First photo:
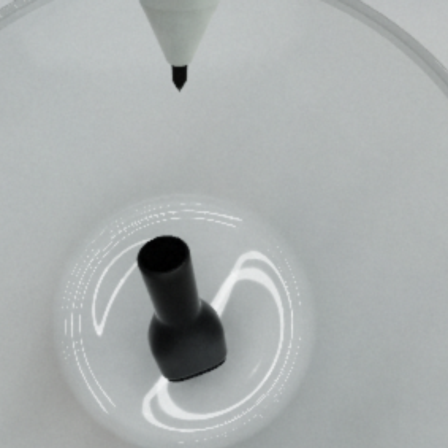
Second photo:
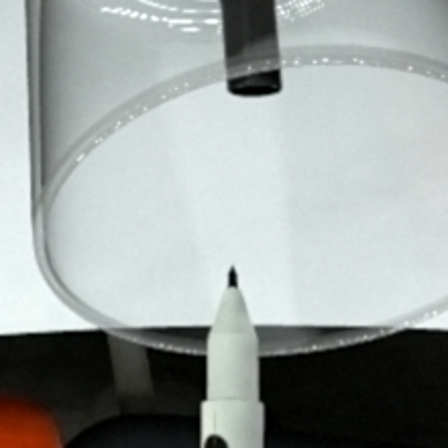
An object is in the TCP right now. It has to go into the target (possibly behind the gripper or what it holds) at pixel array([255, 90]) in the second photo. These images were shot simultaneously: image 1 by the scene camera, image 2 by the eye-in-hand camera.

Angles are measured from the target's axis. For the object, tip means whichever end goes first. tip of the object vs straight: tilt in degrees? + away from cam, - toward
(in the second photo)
+12.4°
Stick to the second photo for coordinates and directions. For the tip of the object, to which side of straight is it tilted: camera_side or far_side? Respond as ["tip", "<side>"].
["tip", "far_side"]
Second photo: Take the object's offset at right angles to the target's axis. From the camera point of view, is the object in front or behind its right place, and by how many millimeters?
In front, 6.2 mm
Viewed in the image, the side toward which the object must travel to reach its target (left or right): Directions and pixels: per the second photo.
Right
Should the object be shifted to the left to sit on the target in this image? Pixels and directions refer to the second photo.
No
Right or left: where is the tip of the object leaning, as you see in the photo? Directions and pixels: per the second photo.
right
